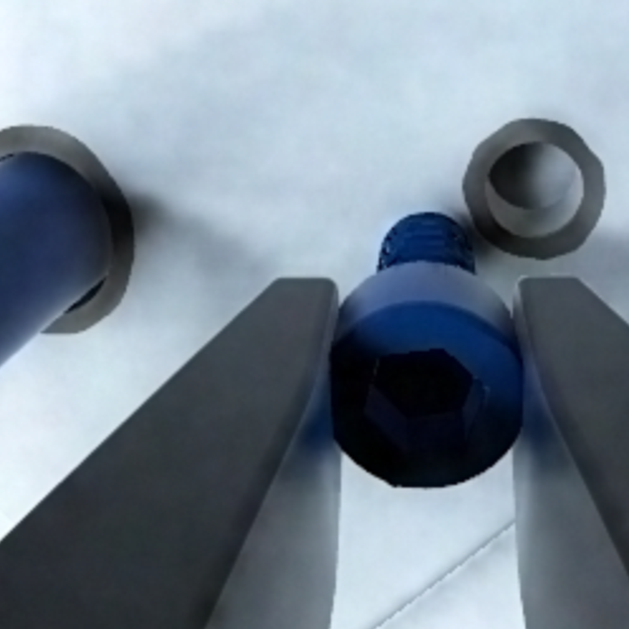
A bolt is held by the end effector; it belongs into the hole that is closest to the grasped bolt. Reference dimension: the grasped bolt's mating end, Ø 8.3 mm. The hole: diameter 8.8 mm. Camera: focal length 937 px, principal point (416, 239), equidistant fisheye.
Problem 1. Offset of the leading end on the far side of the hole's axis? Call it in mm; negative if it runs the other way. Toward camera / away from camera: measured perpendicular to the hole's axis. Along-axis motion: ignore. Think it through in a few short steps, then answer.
Leading end at (427, 254), hole at (534, 190)
Gap along the axis ≈ 2.2 mm
Pushed straight in, it lands at (428, 247)
Its miss has a component of 65.7 px away from the camera
Scale that way ≈ 10.7 px/mm
Offset = 65.7 / 10.7 = 6.1 mm
=> 6.1

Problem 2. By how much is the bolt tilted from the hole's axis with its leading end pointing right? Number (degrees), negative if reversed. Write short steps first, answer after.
Leading end at (427, 254)
20 mm back along its center line: (425, 346)
If it were straight, that would be at (404, 345)
The difference has a component of 21.8 px right
At about 14.53 px/mm, that's 21.8 / 14.53 = 1.5 mm
Its rear end leans asin(1.5 / 20) = 4° that way, so its leading end points left
=> -4

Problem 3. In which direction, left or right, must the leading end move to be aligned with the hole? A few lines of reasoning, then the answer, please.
Leading end at (427, 254), hole at (534, 190)
Gap along the axis ≈ 2.2 mm
Pushed straight in, it lands at (428, 247)
Its miss has a component of 100.8 px left
Scale that way ≈ 11.12 px/mm
Offset = 100.8 / 11.12 = 9.1 mm
=> right
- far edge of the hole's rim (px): (530, 238)
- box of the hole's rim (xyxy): [485, 142, 583, 237]
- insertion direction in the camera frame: [0.09, -0.29, 0.95]
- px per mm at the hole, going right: 11.2
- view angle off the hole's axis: 14°
